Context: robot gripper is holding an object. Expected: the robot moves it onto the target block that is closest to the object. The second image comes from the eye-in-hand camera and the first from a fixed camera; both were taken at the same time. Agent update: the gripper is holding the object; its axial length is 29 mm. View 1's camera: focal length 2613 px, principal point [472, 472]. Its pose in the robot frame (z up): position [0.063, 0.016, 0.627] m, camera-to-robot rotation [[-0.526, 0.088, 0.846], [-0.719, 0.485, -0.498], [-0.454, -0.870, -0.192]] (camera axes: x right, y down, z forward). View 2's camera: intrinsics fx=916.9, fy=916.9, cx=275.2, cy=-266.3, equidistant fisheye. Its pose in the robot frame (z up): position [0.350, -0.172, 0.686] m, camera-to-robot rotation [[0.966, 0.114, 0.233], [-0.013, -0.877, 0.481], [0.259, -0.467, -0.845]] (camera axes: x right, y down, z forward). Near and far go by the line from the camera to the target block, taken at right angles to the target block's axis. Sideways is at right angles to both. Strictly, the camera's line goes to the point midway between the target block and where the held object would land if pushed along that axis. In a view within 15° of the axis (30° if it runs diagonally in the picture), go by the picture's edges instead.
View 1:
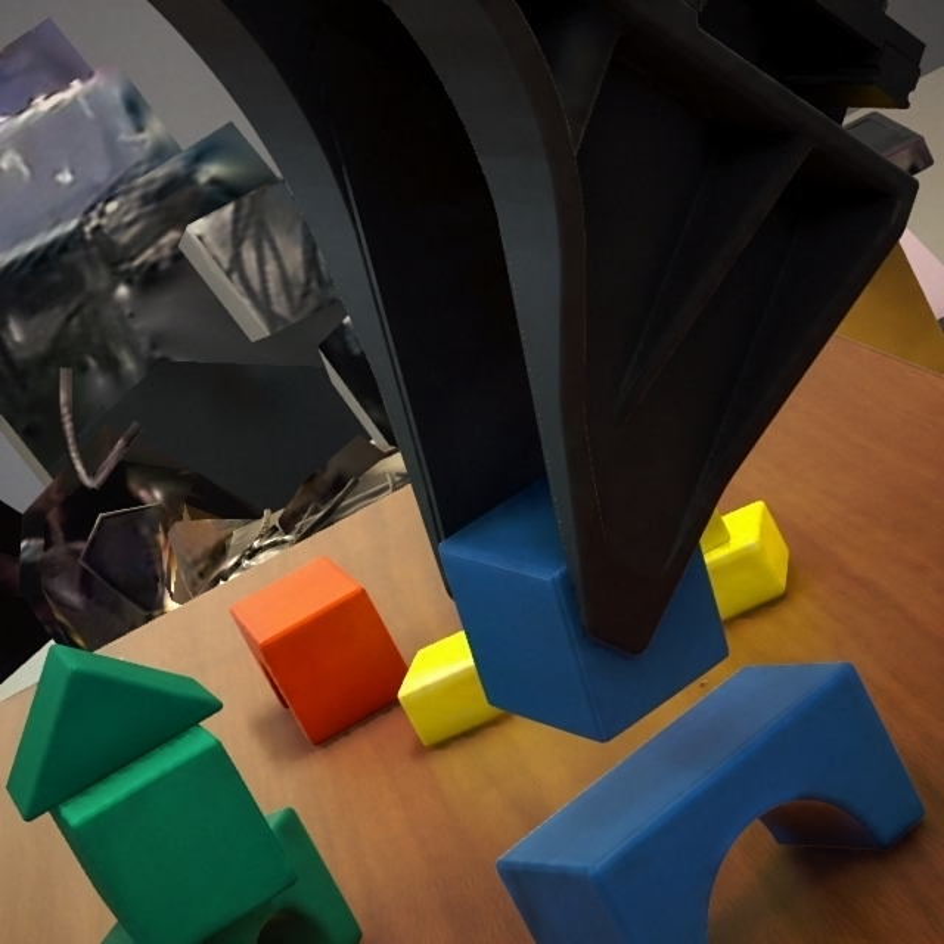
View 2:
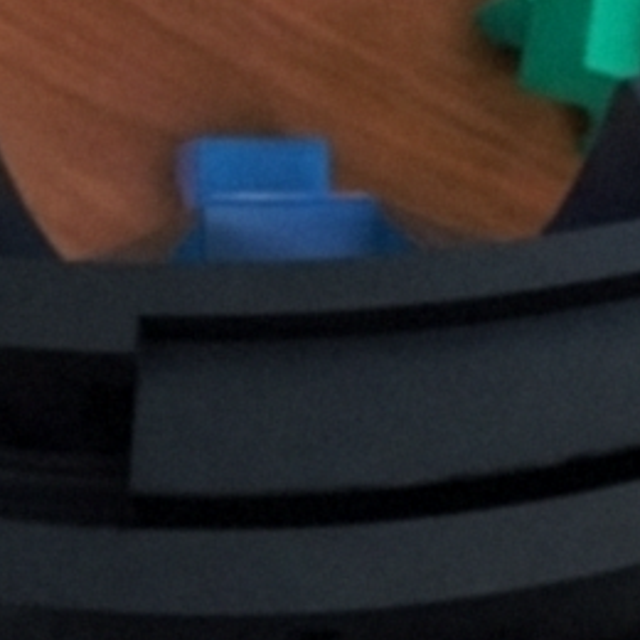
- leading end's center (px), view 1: [608, 681]
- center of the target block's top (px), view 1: [672, 759]
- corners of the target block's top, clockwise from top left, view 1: [488, 862], [744, 662], [854, 657], [591, 869]
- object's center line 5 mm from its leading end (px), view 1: [600, 653]
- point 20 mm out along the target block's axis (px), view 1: [616, 650]
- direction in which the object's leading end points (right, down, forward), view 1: [0.27, 0.88, 0.39]
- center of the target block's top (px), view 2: [266, 277]
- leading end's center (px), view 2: [288, 264]
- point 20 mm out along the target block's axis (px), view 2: [293, 285]
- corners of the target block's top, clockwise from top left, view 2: [197, 137], [330, 137], [335, 406], [199, 415]
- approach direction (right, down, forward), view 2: [-0.26, 0.47, 0.85]
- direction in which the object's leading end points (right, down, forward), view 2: [0.00, 0.45, 0.90]
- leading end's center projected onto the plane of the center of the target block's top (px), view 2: [266, 259]
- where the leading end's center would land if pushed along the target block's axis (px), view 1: [656, 772]
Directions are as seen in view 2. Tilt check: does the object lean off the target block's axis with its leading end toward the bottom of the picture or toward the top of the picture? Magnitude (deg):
up, 7°
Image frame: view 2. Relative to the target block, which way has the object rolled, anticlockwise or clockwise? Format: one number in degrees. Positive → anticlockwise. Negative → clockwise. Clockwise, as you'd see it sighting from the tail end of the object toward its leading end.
0
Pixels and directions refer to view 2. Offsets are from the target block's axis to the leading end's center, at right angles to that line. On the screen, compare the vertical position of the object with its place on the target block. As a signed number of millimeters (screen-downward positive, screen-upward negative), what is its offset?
-3.7 mm
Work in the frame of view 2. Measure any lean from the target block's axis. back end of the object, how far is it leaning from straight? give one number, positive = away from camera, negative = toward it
-14°
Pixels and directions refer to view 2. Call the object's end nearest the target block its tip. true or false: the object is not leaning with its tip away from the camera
false
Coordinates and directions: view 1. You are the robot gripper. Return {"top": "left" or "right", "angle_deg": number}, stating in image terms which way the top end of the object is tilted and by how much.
{"top": "right", "angle_deg": 10}
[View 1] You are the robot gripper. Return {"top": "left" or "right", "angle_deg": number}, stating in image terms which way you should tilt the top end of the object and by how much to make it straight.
{"top": "left", "angle_deg": 10}
